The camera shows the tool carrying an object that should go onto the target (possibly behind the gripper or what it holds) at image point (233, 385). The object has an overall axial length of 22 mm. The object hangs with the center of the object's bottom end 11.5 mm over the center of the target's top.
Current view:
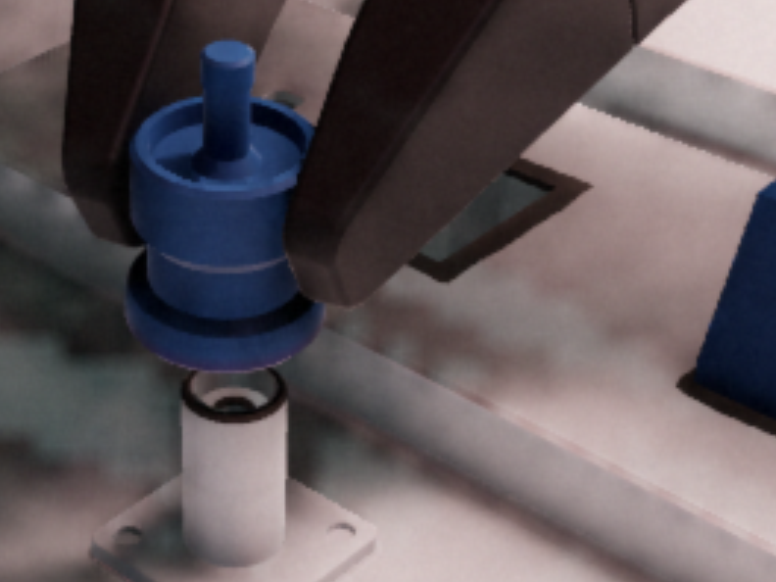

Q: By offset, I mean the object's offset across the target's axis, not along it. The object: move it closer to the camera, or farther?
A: Farther
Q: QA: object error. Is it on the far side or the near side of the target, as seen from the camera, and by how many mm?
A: Near side, 7 mm
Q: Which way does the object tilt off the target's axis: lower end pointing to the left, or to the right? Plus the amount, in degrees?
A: 0.6° left
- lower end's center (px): (224, 315)
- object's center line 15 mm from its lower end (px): (226, 139)
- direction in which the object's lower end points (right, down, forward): [0.02, 0.82, 0.57]
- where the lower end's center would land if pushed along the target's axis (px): (225, 440)
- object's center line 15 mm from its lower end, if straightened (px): (224, 134)
